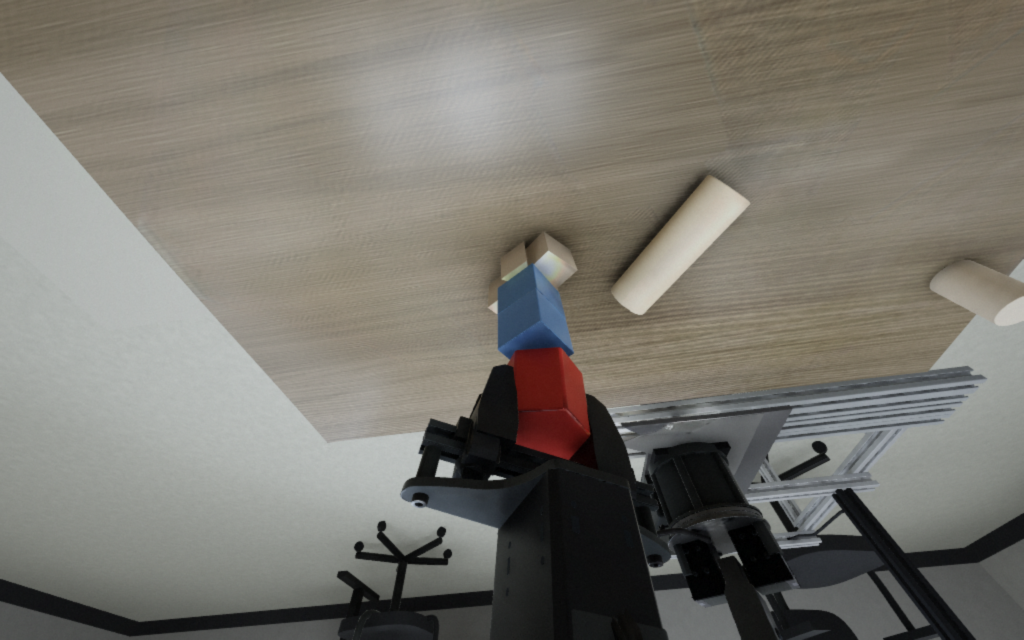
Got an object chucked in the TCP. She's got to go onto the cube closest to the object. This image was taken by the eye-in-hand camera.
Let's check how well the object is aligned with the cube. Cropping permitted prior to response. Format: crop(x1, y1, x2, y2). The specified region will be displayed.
crop(430, 280, 650, 500)
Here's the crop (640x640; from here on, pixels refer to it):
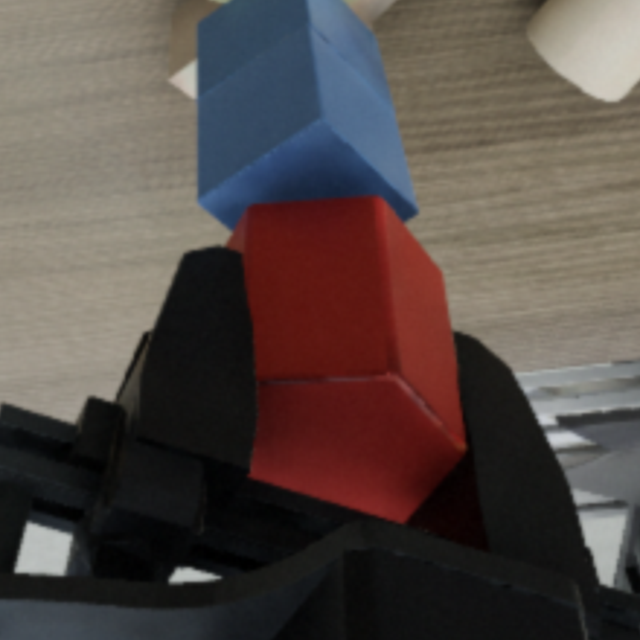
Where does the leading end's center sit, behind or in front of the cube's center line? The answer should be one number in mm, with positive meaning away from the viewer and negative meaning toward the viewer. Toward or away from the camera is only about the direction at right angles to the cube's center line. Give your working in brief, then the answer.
Leading end at [322, 279], cube at [309, 209]
Gap along the axis ≈ 5.6 mm
Pushed straight on, it lands at [319, 257]
Its miss has a component of 49.0 px away from the viewer
Scale that way ≈ 3.85 px/mm
Offset = 49.0 / 3.85 = 12.7 mm
Answer: 12.7
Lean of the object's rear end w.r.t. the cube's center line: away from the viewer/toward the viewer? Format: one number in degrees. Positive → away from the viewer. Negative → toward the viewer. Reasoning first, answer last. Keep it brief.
Leading end at [322, 279]
30 mm back along its center line: [324, 409]
If it were straight, that would be at [341, 415]
The difference has a component of 6.8 px toward the viewer
At about 3.77 px/mm, that's 6.8 / 3.77 = 1.8 mm
Its rear end leans asin(1.8 / 30) = 3° that way, so its leading end points away from the viewer
Answer: -3
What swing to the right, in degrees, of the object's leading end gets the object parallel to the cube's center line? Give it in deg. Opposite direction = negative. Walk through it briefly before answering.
Leading end at [322, 279]
30 mm back along its center line: [324, 409]
If it were straight, that would be at [341, 415]
The difference has a component of 15.6 px to the left
At about 6.18 px/mm, that's 15.6 / 6.18 = 2.5 mm
Its rear end leans asin(2.5 / 30) = 5° that way, so its leading end points to the right
Answer: -5
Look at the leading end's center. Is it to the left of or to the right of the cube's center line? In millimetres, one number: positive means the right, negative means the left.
0.7
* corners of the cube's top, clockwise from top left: [193, 204], [323, 117], [423, 215], [297, 289]
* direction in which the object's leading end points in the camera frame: [0.06, -0.57, 0.82]
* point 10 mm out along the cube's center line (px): [314, 248]
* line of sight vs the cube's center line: 43°
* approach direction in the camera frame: [-0.03, -0.61, 0.79]
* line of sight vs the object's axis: 44°
